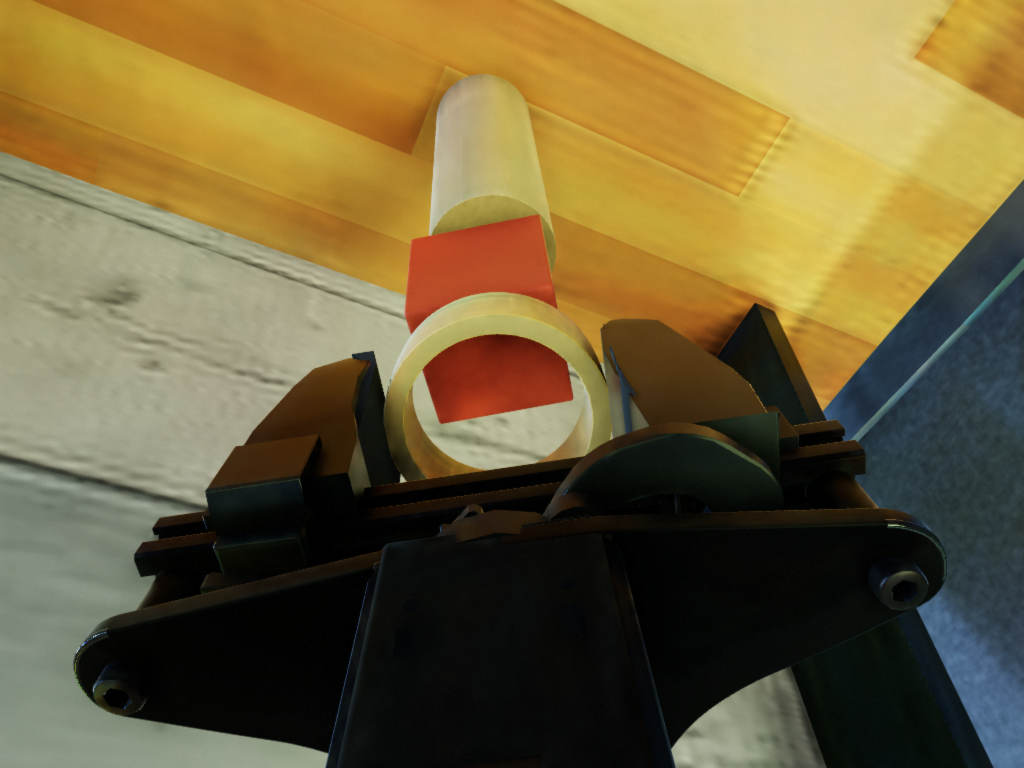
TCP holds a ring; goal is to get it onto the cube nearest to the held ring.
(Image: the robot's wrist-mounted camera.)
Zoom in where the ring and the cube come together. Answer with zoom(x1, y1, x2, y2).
zoom(370, 200, 670, 500)
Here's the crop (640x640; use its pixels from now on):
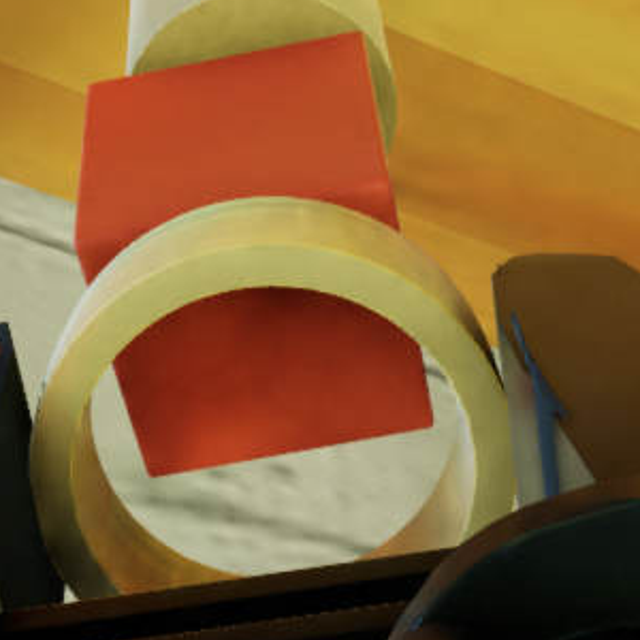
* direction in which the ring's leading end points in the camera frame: [-0.02, -0.36, 0.93]

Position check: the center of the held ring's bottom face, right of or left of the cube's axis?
right

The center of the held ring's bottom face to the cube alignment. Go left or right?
left

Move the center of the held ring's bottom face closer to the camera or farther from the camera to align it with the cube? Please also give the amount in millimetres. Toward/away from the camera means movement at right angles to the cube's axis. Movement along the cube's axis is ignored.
closer, 2.3 mm

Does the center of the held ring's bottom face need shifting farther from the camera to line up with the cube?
no
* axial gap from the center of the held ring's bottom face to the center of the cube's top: 8.3 mm
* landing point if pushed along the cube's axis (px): [270, 359]
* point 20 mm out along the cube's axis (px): [270, 477]

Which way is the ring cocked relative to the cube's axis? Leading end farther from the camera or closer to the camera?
farther

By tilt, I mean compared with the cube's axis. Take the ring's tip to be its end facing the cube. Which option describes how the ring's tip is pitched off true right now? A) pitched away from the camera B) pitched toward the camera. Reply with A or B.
A
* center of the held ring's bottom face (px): [273, 413]
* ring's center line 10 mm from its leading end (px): [273, 456]
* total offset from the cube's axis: 2.3 mm
